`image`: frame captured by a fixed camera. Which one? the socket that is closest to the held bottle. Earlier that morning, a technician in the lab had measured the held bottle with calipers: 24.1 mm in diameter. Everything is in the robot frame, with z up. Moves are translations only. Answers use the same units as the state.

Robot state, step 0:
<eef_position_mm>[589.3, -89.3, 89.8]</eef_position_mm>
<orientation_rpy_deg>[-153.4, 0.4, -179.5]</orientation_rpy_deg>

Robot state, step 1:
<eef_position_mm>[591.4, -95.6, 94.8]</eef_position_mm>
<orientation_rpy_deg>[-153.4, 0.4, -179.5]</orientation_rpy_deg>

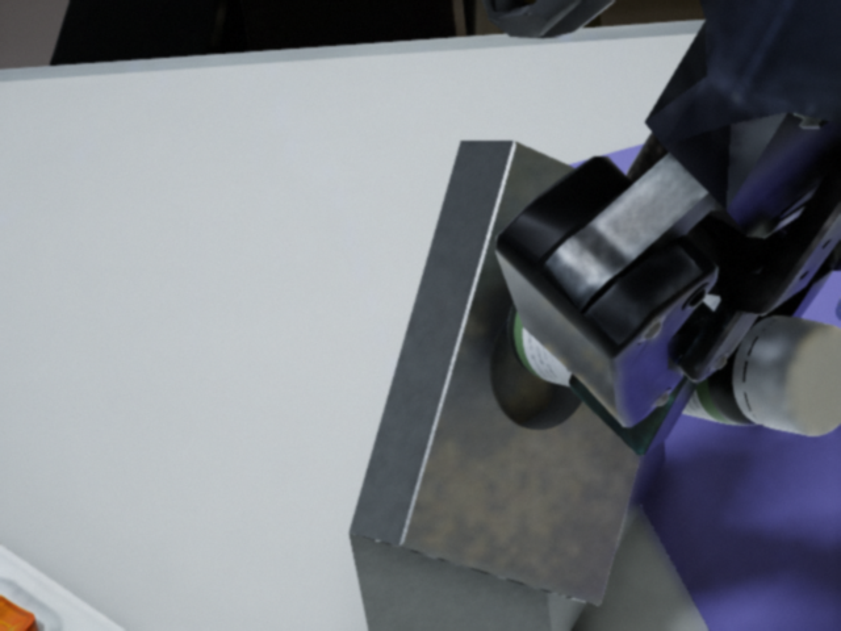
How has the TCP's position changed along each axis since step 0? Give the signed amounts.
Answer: [2.1, -6.3, 5.0]
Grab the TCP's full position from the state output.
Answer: [591.4, -95.6, 94.8]
